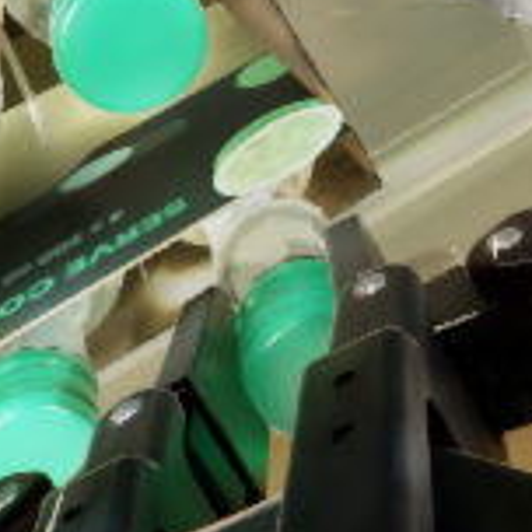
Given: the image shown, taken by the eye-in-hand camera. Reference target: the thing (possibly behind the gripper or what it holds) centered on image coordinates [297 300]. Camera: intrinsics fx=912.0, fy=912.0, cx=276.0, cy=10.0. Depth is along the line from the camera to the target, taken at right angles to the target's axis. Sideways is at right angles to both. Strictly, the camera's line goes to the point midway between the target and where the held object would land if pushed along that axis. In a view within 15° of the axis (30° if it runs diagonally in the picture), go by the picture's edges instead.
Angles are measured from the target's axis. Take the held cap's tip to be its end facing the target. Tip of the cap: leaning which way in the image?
Right
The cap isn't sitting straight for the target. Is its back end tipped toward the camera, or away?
Toward
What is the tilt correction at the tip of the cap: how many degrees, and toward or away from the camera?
4° toward the camera
